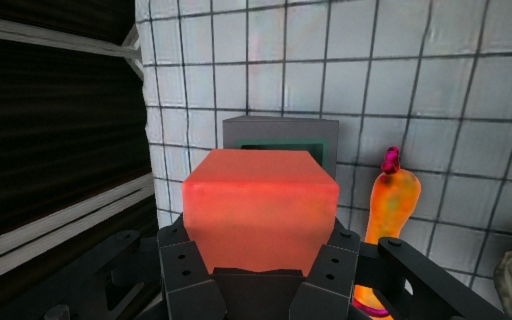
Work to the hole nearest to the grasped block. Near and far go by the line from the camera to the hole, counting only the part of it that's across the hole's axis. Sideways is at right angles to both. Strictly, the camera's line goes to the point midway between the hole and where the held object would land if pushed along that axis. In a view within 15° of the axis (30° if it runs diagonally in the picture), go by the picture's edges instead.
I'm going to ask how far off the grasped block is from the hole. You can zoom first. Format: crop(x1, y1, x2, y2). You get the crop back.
crop(130, 50, 370, 290)
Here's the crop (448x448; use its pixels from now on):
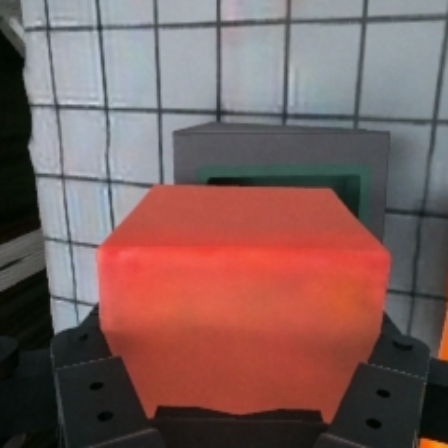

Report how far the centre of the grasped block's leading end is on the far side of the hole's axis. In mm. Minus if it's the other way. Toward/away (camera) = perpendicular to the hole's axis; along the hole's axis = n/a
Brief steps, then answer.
Leading end at [240, 268], hole at [284, 251]
Gap along the axis ≈ 22.6 mm
Pushed straight in, it lands at [233, 252]
Its miss has a component of 25.2 px to the near side
Scale that way ≈ 2.07 px/mm
Offset = 25.2 / 2.07 = 12.2 mm
=> -12.2

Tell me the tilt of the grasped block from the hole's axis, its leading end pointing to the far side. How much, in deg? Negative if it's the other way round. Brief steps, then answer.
Leading end at [240, 268]
50 mm back along its center line: [239, 338]
If it were straight, that would be at [262, 325]
The difference has a component of 0.6 px to the far side
At about 3.09 px/mm, that's 0.6 / 3.09 = 0.2 mm
Its back end leans asin(0.2 / 50) = 0° that way
=> 0

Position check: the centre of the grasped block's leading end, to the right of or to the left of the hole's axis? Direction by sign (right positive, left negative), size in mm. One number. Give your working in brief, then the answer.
Leading end at [240, 268], hole at [284, 251]
Gap along the axis ≈ 22.6 mm
Pushed straight in, it lands at [233, 252]
Its miss has a component of 44.1 px left
Scale that way ≈ 2.19 px/mm
Offset = 44.1 / 2.19 = 20.1 mm
=> -20.1

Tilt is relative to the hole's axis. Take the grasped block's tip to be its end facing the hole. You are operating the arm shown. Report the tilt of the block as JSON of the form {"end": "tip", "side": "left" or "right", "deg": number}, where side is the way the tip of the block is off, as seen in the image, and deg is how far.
{"end": "tip", "side": "right", "deg": 9}
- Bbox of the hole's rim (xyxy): [207, 174, 361, 326]
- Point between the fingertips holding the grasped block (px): [239, 312]
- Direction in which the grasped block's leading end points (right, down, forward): [0.02, -0.28, 0.96]
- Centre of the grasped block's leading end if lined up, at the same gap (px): [296, 267]
